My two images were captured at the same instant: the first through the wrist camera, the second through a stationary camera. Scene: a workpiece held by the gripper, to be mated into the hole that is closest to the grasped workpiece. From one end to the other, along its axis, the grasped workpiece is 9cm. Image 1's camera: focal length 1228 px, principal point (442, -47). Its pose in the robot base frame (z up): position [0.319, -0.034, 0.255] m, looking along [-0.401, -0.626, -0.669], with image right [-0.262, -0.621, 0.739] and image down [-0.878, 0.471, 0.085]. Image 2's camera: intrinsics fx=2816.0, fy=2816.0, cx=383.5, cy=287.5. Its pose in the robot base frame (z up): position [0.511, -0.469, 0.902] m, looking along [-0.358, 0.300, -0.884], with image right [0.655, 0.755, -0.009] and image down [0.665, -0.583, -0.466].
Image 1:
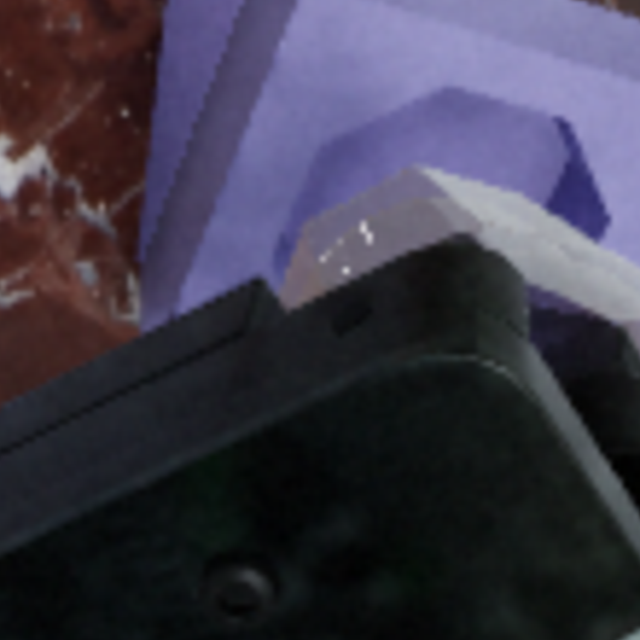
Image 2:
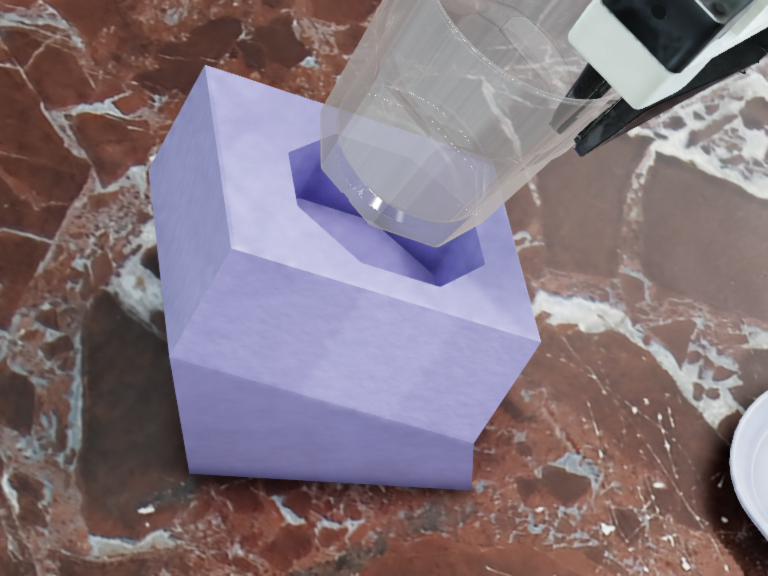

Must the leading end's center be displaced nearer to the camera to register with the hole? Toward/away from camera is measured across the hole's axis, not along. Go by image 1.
yes
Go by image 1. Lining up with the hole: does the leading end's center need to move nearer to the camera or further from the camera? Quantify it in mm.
nearer, 8.6 mm
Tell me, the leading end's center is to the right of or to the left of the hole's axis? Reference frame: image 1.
left
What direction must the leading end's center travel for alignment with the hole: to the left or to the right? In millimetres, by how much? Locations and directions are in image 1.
right, 10.8 mm
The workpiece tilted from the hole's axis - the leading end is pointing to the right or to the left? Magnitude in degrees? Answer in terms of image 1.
left, 7°
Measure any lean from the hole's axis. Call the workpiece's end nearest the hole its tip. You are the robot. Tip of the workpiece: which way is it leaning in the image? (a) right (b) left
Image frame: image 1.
b
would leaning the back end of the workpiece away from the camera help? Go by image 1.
yes
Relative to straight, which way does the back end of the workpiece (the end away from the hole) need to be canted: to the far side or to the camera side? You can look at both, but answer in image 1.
Far side
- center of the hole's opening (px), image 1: (445, 241)
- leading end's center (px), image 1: (416, 311)
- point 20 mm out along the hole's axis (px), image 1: (467, 297)
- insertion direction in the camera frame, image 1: [-0.22, -0.35, 0.91]
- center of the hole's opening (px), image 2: (386, 208)
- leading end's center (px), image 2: (399, 169)
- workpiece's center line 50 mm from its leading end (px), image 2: (473, 77)
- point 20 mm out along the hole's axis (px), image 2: (413, 163)
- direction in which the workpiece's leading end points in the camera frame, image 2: [-0.47, 0.57, 0.67]
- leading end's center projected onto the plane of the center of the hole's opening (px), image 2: (389, 186)
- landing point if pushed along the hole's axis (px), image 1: (410, 290)
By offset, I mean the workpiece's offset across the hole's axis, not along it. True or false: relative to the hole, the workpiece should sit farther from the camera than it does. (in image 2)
False
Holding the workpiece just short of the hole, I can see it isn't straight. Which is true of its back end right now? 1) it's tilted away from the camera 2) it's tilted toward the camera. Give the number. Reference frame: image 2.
2
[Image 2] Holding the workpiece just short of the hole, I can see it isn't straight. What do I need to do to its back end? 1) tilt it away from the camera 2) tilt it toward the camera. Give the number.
1
